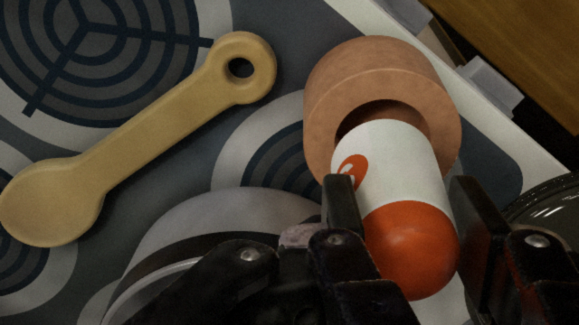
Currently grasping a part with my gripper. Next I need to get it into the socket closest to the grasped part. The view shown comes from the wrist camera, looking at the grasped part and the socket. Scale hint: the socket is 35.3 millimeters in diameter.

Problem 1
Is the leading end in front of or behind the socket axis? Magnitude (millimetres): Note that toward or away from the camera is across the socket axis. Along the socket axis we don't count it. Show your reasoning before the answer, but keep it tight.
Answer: Leading end at [381, 162], socket at [382, 143]
Gap along the axis ≈ 19.7 mm
Pushed straight in, it lands at [375, 136]
Its miss has a component of 8.6 px toward the viewer
Scale that way ≈ 2.4 px/mm
Offset = 8.6 / 2.4 = 3.6 mm
=> In front, 3.6 mm
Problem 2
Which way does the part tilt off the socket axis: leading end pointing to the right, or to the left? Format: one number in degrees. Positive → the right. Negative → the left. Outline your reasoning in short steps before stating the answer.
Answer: Leading end at [381, 162]
50 mm back along its center line: [406, 255]
If it were straight, that would be at [404, 257]
The difference has a component of 2.5 px to the right
At about 3.86 px/mm, that's 2.5 / 3.86 = 0.6 mm
Its tail end leans asin(0.6 / 50) = 1° that way, so its leading end points to the left
=> -1
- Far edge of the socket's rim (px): [392, 182]
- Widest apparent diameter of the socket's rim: 97 px
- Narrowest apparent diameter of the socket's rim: 84 px
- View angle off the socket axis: 29°
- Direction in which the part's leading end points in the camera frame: [0.01, -0.48, 0.88]
